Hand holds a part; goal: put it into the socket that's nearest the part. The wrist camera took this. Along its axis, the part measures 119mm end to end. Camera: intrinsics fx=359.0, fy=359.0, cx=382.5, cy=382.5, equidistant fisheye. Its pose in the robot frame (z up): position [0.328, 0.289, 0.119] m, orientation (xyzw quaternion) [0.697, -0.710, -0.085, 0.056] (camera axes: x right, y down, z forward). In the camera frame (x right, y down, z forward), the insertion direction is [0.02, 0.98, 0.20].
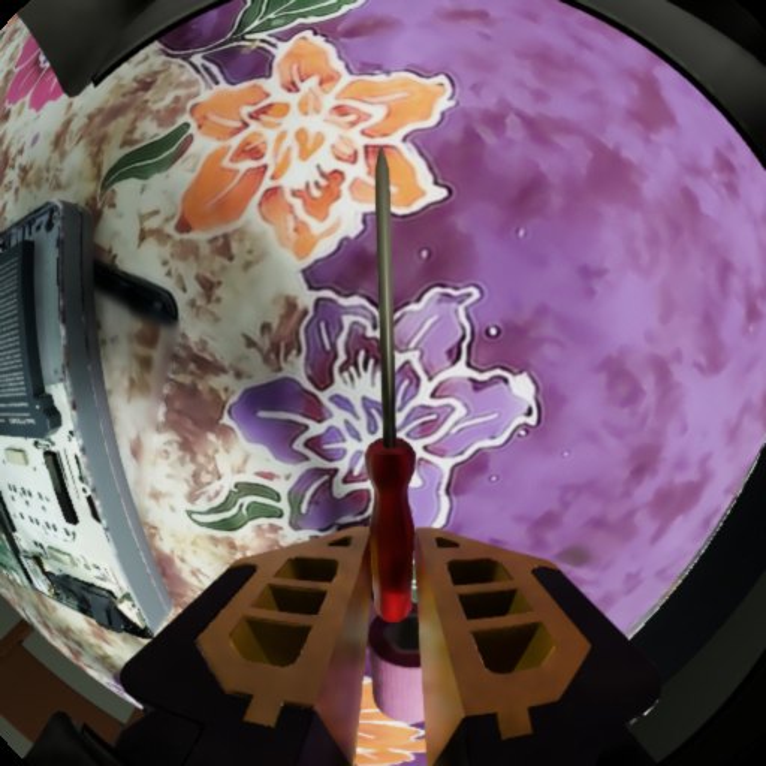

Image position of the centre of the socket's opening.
(414, 632)
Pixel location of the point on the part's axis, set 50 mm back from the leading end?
(390, 477)
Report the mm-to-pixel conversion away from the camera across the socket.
2.4
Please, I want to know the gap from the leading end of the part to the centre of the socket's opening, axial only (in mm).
6 mm
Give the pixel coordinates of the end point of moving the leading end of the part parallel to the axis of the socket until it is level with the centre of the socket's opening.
(393, 625)
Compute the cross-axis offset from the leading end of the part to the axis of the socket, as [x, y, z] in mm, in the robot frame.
[0.0, -6.2, 3.1]
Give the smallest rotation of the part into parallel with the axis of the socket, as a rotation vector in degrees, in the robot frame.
[0, 5, 0]
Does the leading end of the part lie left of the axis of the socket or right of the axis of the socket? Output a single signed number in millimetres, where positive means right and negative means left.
-6
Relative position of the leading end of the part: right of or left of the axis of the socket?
Left
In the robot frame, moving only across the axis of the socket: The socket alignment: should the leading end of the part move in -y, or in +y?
-y
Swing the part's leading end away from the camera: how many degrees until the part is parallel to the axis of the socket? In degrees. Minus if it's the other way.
-5
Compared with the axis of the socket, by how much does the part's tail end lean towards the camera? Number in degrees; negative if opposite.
5
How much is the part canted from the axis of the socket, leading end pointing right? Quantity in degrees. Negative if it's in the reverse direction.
0
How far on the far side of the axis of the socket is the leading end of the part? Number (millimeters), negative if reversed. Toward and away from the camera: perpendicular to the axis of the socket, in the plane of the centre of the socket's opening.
3
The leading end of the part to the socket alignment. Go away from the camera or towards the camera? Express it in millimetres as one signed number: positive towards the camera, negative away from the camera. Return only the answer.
3
